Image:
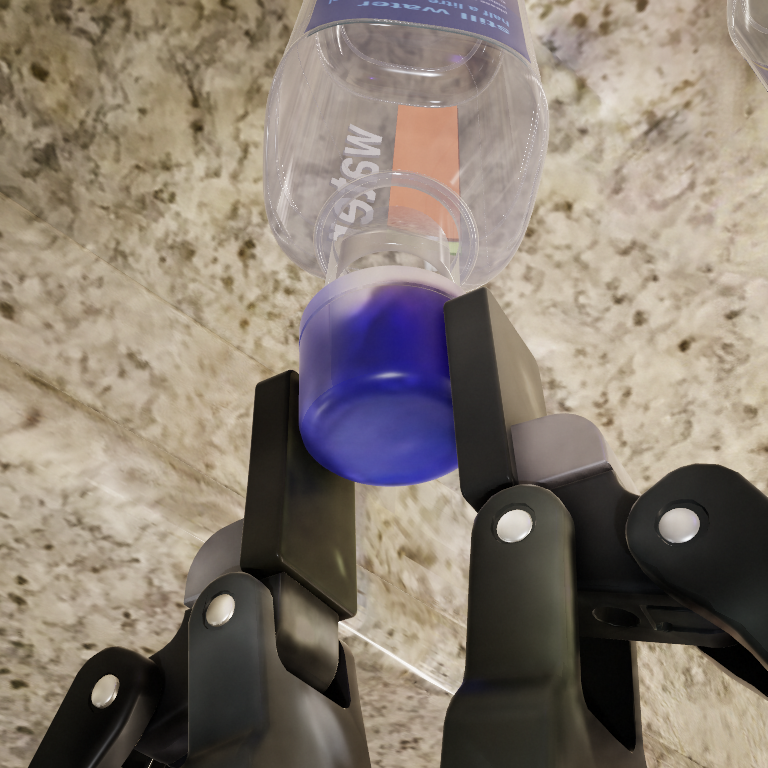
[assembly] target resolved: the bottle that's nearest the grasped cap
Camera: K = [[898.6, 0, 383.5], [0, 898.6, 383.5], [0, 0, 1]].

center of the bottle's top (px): [391, 301]
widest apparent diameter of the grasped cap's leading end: 180 px
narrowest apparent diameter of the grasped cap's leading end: 124 px
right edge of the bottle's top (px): [460, 306]
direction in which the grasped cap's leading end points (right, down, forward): [-0.04, -0.76, 0.65]
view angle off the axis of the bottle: 35 deg
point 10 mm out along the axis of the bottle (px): [388, 334]
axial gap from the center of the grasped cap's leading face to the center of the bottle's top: 13 mm
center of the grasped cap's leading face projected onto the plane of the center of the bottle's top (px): [392, 288]

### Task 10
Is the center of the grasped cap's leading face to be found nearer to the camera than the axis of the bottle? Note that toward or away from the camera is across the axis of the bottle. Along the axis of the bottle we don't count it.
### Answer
yes

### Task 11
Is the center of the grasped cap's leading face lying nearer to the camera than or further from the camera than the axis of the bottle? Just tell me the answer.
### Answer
nearer

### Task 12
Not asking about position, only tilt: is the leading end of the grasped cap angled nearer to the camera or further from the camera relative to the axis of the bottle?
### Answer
nearer

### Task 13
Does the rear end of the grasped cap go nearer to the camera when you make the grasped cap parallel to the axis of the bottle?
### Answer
yes

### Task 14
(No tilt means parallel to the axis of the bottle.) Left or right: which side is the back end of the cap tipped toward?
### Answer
Right
